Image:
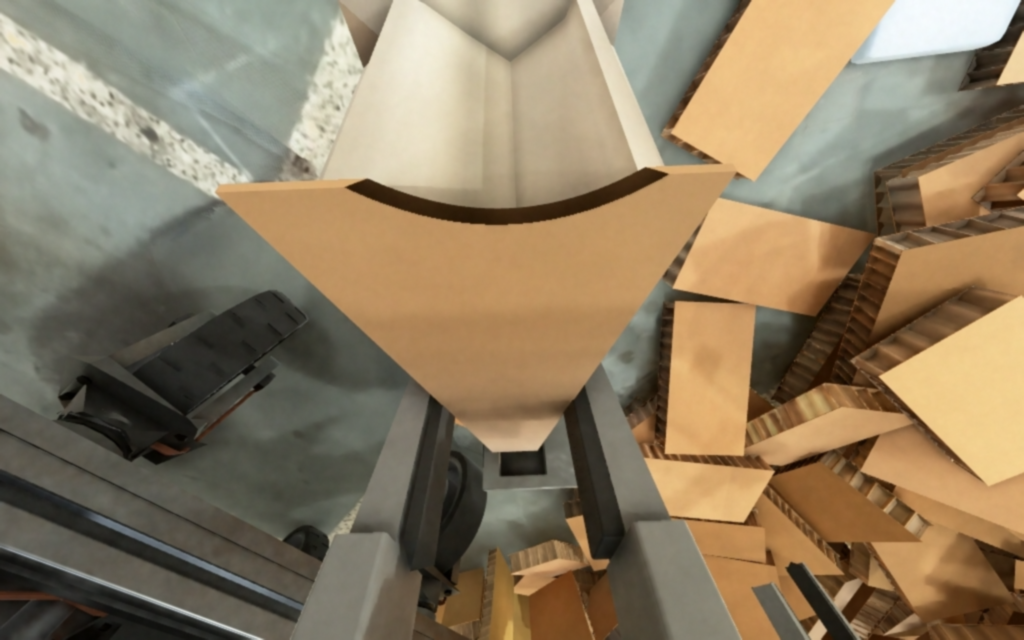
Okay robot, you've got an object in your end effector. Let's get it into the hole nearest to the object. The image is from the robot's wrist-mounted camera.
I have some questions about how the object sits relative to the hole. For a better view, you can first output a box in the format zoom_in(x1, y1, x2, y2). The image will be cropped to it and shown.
zoom_in(430, 360, 580, 510)
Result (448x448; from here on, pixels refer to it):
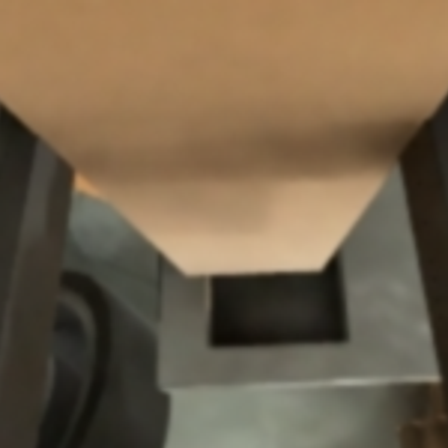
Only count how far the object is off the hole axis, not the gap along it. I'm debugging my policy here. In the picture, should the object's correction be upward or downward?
Downward
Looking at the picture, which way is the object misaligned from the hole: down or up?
Up
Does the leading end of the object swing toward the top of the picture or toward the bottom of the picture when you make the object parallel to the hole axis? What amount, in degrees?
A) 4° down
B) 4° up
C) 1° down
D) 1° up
A
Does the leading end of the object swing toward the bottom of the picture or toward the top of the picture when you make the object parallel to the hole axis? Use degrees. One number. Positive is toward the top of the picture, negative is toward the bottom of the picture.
-4
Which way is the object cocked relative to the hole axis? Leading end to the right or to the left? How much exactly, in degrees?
0°
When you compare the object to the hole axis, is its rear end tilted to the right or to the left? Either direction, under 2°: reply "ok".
ok
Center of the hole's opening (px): (274, 267)
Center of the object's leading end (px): (251, 202)
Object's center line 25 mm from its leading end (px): (249, 181)
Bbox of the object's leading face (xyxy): [186, 133, 320, 275]
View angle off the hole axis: 9°
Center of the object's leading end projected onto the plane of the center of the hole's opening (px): (251, 203)
